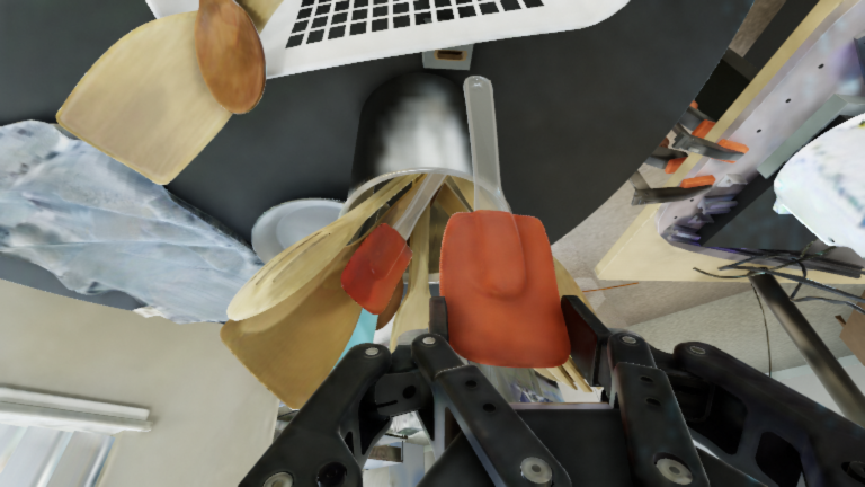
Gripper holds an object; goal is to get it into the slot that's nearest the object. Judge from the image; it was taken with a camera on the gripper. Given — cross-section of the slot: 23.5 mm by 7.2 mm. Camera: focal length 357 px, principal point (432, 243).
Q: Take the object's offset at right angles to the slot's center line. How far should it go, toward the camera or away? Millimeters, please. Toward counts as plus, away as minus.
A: +15.8 mm

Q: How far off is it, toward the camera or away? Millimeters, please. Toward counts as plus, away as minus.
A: -15.8 mm

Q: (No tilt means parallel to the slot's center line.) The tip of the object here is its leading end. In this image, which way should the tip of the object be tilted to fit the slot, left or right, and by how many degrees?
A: Left, 4 degrees

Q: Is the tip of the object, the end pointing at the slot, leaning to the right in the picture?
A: Yes

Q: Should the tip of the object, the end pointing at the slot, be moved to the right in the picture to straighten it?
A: No

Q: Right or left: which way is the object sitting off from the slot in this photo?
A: right

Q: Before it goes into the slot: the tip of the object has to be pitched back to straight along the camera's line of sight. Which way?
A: Toward the lens

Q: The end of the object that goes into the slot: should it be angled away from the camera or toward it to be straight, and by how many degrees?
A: Toward the camera, 3°
